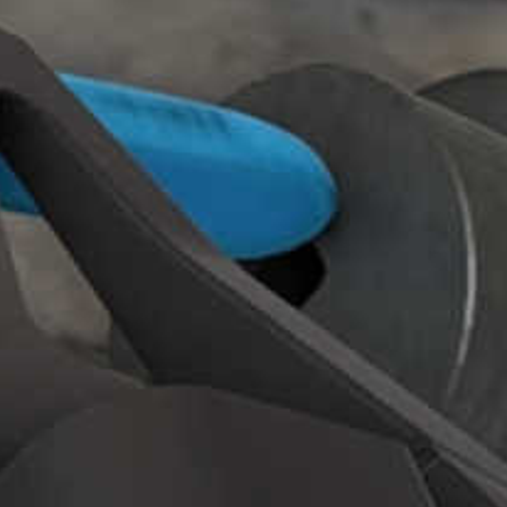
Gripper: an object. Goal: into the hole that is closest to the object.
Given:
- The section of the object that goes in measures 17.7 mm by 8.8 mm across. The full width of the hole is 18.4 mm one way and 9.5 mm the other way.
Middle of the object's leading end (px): (311, 206)
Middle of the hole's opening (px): (271, 295)
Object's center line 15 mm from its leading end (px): (240, 191)
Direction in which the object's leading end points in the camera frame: [0.58, 0.29, 0.76]
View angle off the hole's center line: 44°
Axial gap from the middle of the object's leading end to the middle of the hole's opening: 1 mm
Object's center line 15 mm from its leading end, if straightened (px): (233, 178)
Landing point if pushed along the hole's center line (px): (317, 208)
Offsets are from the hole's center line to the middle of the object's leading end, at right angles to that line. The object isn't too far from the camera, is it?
No, it isn't.
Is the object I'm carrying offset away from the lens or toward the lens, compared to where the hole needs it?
It's offset toward the lens.
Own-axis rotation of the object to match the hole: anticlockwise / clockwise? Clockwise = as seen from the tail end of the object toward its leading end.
Anticlockwise
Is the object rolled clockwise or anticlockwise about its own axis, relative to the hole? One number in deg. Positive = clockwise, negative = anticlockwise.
4
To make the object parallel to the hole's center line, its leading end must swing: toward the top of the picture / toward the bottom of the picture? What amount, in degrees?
5° down
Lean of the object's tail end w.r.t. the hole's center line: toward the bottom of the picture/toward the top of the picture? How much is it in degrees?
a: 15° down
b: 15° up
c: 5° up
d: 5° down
d
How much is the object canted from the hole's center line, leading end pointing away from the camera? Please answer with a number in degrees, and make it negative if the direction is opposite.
7
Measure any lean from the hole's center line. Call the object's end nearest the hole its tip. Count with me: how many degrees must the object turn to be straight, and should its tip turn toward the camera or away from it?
7 degrees, toward the camera.
